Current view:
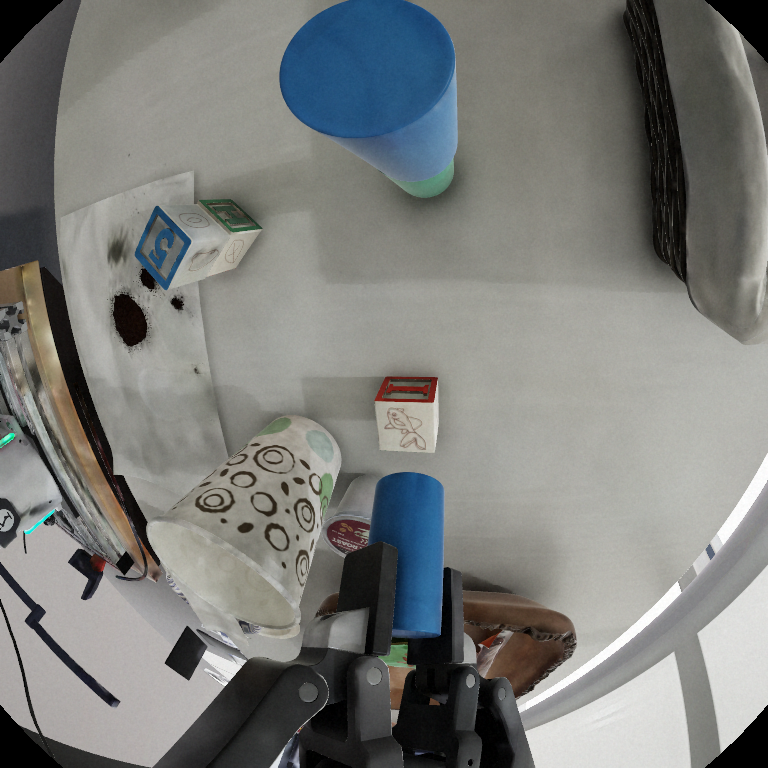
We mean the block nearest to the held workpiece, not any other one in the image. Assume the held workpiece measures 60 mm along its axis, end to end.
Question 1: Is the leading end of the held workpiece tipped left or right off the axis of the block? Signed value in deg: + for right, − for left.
-7.4
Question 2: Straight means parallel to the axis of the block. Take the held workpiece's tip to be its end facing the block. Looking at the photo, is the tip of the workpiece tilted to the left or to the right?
To the left.
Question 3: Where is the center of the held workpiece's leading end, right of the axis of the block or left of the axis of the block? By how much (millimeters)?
Right, 9 mm
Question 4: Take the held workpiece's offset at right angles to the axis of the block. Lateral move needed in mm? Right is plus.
-9 mm
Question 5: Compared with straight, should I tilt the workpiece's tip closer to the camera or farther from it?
Farther from the camera.
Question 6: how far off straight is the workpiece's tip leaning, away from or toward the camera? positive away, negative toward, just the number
-15.3°
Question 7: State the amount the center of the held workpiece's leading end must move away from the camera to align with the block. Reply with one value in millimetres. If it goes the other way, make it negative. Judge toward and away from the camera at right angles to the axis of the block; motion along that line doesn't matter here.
-4
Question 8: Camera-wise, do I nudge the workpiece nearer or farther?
nearer
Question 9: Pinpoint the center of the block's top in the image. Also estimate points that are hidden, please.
[405, 428]
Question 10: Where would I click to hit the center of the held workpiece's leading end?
[409, 490]
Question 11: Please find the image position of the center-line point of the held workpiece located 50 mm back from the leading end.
[399, 607]
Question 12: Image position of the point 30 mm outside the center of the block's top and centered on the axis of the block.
[394, 465]
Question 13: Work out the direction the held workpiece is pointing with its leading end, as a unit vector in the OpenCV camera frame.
[0.11, -0.67, 0.73]
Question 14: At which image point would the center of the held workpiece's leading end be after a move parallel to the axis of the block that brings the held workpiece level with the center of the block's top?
[420, 438]
